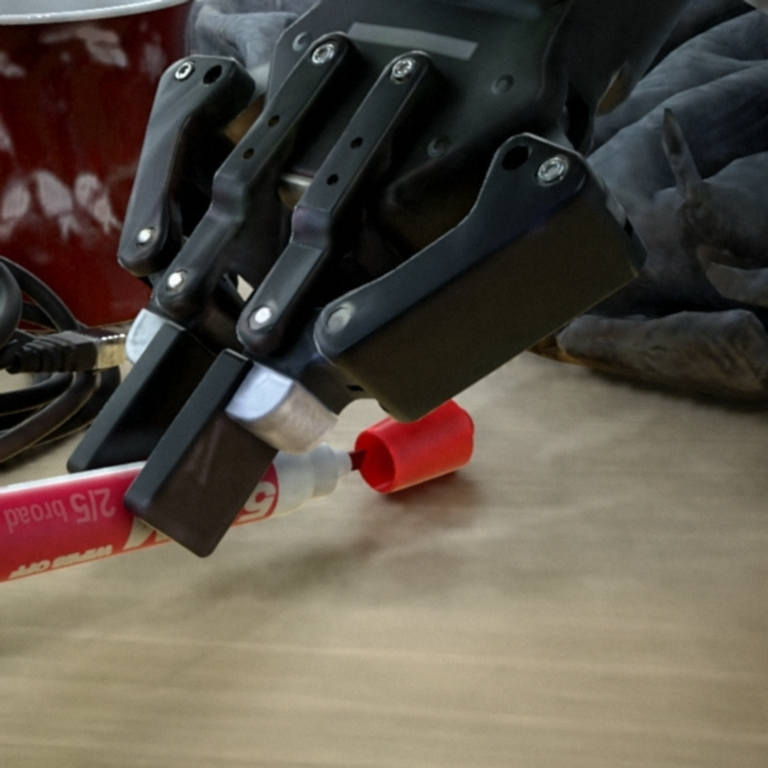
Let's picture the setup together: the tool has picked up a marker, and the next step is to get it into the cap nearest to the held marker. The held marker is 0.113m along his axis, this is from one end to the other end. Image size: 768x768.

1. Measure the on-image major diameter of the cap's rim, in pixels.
60
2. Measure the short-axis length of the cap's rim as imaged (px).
36
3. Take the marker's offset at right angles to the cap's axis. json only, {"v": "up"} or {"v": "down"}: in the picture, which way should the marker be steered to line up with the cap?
{"v": "down"}
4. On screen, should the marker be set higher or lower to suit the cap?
lower
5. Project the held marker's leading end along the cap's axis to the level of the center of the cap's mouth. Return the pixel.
(371, 452)
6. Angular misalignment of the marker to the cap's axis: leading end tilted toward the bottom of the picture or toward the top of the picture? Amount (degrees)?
9° down
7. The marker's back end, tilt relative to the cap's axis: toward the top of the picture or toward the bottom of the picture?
up
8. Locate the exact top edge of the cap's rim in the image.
(363, 433)
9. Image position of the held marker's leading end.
(364, 455)
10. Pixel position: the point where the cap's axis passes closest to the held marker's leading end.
(368, 465)
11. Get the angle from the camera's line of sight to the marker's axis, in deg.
50
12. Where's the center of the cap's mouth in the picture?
(375, 461)
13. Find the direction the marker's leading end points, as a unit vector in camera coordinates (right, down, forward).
[0.75, -0.12, 0.65]
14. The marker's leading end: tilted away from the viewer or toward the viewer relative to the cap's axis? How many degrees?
4° away
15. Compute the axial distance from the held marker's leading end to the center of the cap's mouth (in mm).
2.2
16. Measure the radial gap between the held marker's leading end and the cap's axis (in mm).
2.5
